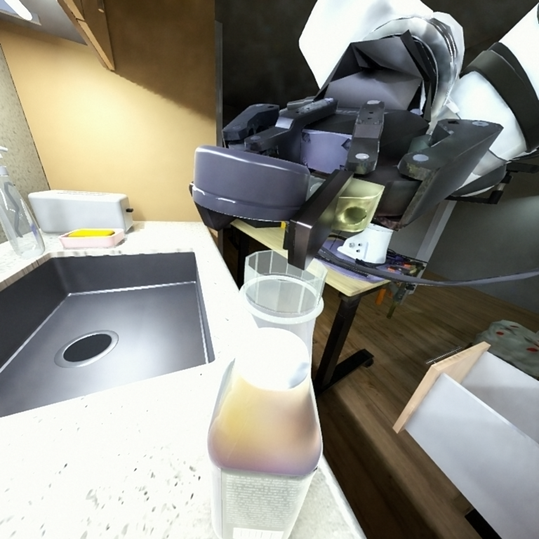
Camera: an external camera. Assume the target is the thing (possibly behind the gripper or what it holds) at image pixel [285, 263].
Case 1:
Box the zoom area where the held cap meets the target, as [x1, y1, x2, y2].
[110, 90, 410, 390]
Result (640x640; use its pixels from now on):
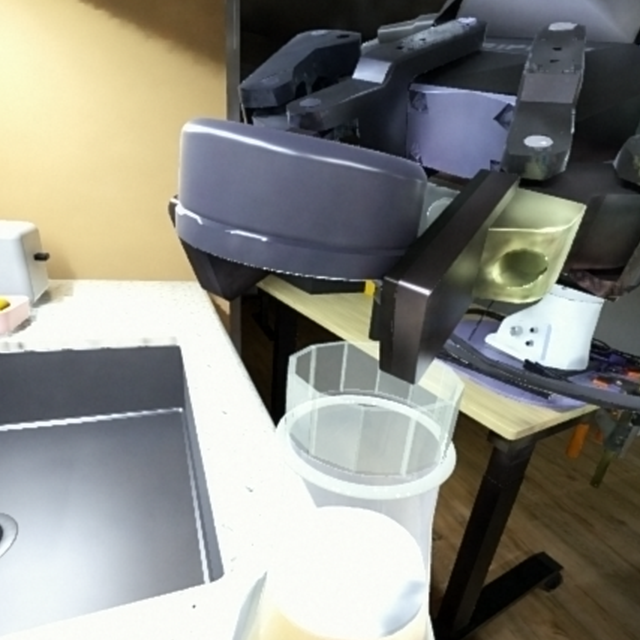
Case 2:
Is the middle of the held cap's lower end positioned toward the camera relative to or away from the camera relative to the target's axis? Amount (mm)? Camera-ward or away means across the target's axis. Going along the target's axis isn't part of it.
Toward, 1 mm
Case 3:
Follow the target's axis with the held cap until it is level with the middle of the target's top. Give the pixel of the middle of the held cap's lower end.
[294, 363]
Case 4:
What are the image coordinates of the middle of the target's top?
[374, 370]
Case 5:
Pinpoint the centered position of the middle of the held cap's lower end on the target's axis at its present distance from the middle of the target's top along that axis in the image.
[390, 255]
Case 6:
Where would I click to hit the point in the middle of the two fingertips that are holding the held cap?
[280, 295]
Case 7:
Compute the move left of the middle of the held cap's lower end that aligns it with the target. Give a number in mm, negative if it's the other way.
-16
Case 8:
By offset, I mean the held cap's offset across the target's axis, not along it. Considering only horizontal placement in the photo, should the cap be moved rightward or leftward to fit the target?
It should be moved rightward.
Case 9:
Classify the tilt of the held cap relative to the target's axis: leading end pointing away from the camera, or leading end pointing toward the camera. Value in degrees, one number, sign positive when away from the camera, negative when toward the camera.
4
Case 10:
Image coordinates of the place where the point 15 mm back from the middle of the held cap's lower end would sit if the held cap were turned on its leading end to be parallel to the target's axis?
[305, 149]
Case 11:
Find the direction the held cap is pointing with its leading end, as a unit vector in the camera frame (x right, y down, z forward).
[-0.17, 0.87, 0.46]
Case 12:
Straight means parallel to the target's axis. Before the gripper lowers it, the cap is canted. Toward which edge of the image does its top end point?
Right
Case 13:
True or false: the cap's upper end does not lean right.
false
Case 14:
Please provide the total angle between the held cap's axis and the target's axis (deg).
6°
